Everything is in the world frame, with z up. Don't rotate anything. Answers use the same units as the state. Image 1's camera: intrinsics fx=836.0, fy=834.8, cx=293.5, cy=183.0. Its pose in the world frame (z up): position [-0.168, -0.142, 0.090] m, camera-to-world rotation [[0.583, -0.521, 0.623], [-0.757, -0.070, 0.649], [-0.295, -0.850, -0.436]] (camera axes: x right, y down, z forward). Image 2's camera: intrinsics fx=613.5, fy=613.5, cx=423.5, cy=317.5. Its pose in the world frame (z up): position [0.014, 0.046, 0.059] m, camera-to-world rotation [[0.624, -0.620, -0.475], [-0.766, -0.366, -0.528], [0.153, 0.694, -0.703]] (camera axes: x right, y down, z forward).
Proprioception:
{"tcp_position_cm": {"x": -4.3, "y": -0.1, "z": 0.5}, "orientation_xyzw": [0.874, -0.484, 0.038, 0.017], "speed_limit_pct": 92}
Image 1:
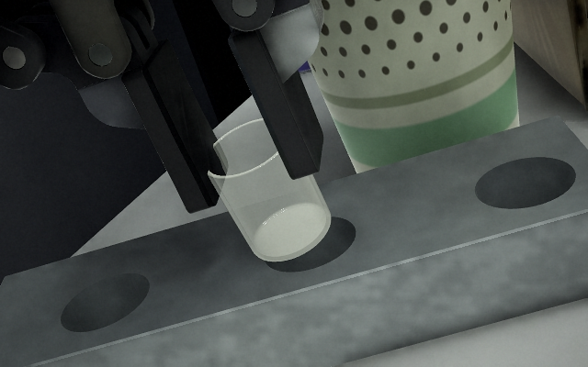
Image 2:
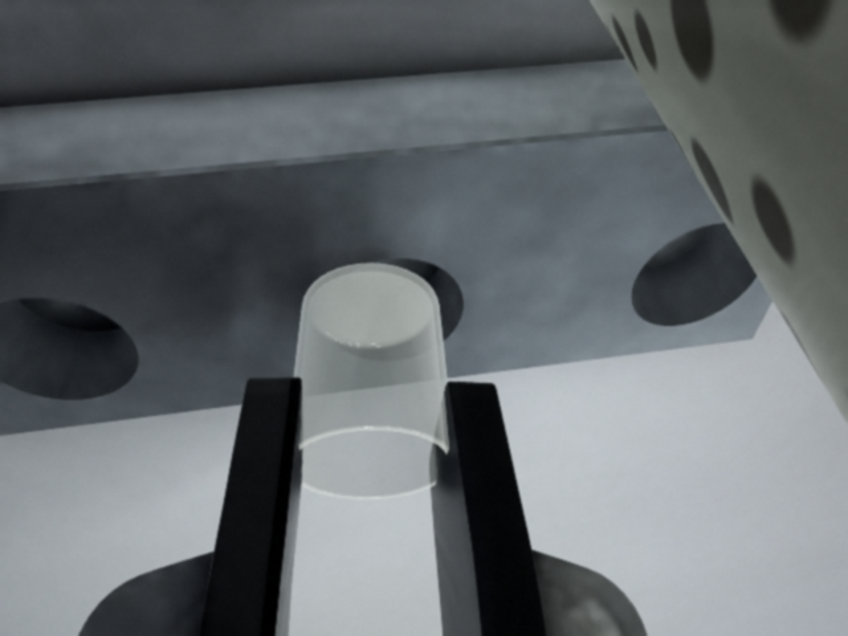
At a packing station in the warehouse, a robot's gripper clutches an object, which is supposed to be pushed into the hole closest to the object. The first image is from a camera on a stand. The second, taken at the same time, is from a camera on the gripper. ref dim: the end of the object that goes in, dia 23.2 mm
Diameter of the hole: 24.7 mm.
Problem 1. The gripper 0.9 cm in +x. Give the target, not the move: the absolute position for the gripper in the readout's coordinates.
{"x": -3.4, "y": -0.1, "z": 0.5}
